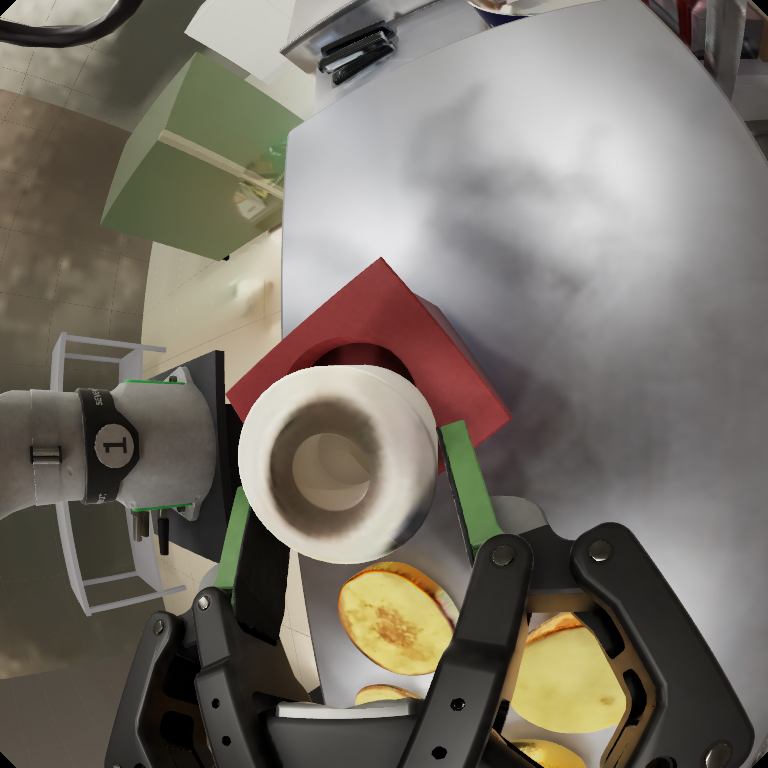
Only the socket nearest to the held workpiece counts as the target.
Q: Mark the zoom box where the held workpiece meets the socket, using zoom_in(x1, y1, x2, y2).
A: zoom_in(190, 220, 580, 610)
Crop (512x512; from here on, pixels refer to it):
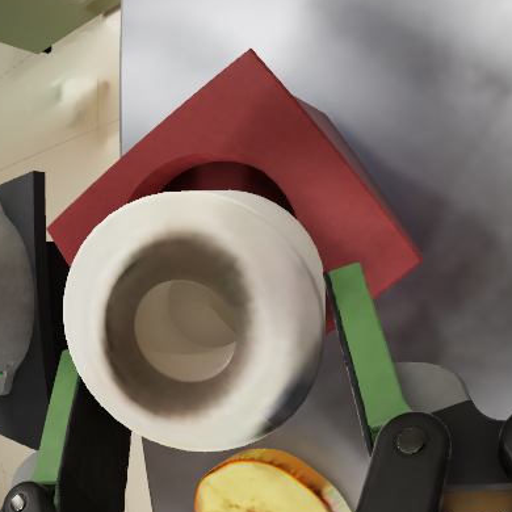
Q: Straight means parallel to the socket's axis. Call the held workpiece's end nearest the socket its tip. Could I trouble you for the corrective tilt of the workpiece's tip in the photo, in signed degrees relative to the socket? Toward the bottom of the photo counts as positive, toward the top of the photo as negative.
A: +4.9°
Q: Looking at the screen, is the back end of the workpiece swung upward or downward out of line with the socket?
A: downward
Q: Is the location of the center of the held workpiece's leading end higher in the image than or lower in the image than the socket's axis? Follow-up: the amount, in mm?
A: Lower, 12.7 mm
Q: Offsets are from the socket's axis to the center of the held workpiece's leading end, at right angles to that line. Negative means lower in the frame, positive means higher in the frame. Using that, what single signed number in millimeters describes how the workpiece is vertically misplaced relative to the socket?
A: -12.7 mm
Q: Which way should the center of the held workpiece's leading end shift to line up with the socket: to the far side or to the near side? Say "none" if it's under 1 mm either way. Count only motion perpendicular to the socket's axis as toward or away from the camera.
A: Far side
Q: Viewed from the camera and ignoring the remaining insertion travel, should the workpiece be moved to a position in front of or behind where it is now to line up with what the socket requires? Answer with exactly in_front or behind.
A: behind
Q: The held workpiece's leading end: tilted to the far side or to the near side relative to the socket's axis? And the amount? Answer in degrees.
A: Far side, 1.2°
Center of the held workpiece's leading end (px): (227, 287)
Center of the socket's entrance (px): (203, 251)
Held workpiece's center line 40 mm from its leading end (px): (191, 324)
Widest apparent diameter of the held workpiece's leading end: 191 px
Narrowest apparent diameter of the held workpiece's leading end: 182 px
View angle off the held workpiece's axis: 16.4°
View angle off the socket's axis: 17.3°
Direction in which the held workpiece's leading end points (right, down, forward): [0.14, -0.06, 0.99]
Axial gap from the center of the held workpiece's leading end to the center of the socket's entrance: 4.0 mm
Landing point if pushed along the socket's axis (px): (231, 285)
